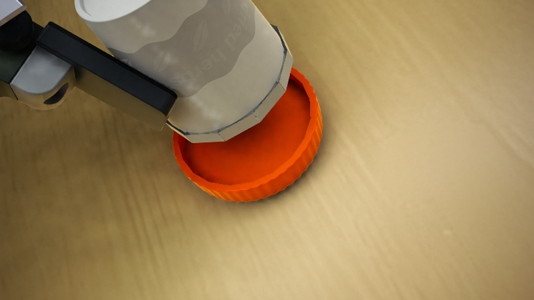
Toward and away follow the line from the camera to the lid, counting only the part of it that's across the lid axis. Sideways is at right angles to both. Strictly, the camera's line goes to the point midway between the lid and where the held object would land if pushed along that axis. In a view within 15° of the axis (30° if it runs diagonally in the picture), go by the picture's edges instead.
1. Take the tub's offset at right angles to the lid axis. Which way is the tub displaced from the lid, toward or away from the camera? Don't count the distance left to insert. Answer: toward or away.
away
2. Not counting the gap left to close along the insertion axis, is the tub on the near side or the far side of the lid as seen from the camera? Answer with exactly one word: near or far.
far
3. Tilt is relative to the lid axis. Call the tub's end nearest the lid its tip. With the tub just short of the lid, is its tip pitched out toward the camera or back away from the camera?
Out toward the camera
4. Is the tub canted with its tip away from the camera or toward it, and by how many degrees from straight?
Tip toward the camera, 7°
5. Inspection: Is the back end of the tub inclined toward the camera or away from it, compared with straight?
The back end is inclined 7° away from the camera.
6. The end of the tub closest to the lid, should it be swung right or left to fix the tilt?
It should be swung left.
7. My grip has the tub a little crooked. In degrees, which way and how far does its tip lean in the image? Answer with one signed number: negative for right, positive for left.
-5°
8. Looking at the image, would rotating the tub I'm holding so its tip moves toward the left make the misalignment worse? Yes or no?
No
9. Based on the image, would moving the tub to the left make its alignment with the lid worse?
No
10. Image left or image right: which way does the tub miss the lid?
Image right
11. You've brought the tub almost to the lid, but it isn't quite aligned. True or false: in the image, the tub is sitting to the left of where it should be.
False
